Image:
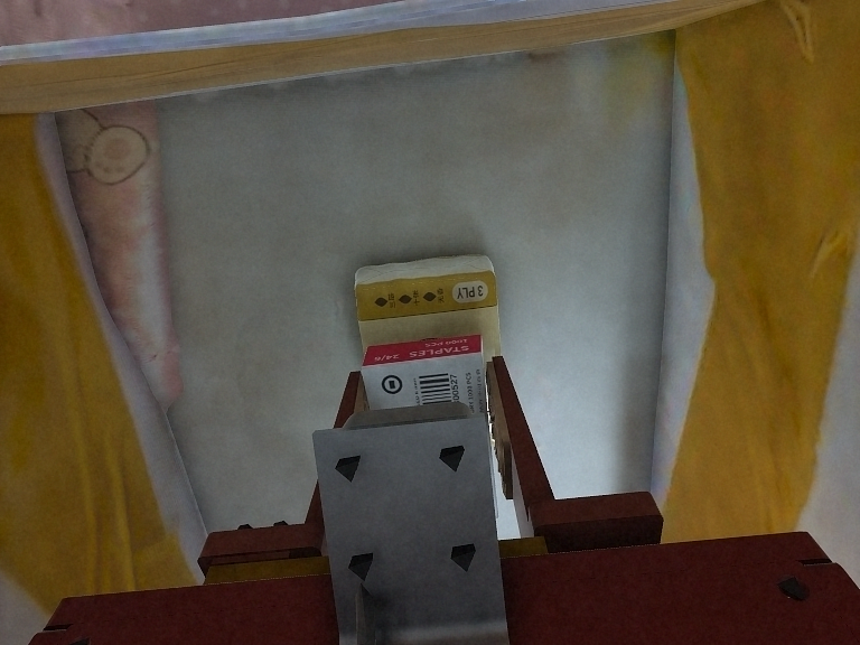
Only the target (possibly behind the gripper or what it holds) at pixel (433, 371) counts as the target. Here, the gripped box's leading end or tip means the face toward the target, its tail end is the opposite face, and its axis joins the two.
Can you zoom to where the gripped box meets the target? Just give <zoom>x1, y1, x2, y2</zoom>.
<zoom>270, 200, 620, 550</zoom>
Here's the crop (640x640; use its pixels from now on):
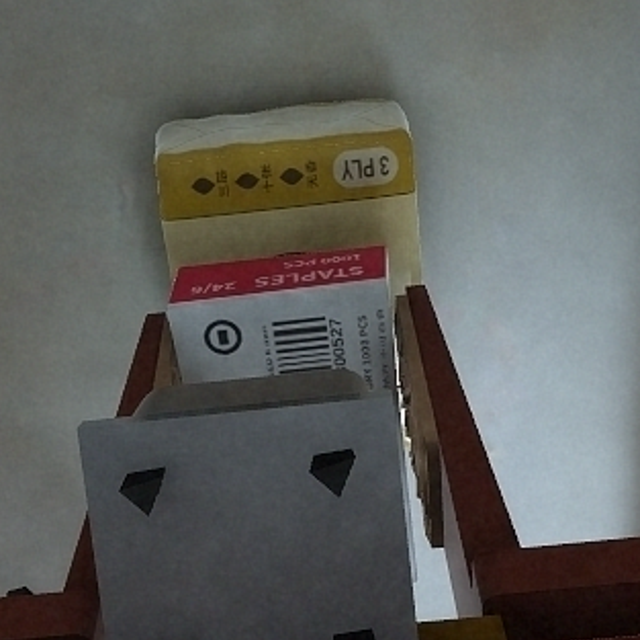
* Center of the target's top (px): (298, 314)
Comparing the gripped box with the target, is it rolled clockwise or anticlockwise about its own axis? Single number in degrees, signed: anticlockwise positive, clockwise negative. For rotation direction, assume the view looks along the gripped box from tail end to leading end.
0
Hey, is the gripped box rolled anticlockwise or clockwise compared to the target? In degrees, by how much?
0°
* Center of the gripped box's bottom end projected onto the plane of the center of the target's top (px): (299, 358)
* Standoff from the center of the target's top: 18.8 mm
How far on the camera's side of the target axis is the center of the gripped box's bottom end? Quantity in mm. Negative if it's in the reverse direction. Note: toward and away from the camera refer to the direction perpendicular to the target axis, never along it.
-10.6
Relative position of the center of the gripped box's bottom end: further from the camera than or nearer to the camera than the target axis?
Further
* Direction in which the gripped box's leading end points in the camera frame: [-0.01, -0.44, 0.90]
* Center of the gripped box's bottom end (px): (301, 407)
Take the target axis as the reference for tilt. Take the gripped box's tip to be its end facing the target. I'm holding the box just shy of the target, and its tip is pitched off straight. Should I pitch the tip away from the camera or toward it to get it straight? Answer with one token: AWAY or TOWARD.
AWAY
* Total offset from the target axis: 10.6 mm
